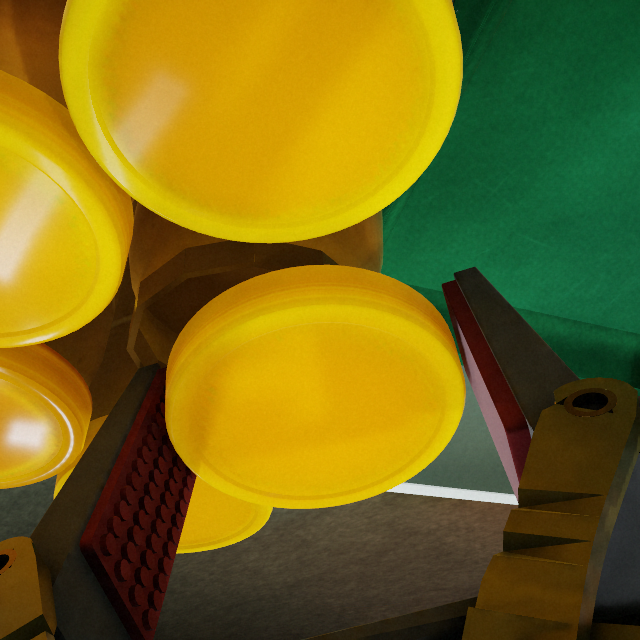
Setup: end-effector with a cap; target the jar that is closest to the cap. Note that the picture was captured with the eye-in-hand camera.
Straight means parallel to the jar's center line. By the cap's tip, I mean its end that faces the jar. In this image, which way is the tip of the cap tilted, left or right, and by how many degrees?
Left, 2 degrees

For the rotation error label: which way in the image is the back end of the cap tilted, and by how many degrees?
Right, 2°

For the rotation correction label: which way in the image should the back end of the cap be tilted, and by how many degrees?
Left, 2°

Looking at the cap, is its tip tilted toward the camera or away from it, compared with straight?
away

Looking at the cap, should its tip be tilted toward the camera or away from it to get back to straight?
toward

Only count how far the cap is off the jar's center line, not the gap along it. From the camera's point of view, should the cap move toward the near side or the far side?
Toward the far side.

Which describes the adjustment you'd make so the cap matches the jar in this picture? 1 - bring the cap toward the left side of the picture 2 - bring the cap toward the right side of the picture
1

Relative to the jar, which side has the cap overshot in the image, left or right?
Right

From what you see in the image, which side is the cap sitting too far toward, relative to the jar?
The right
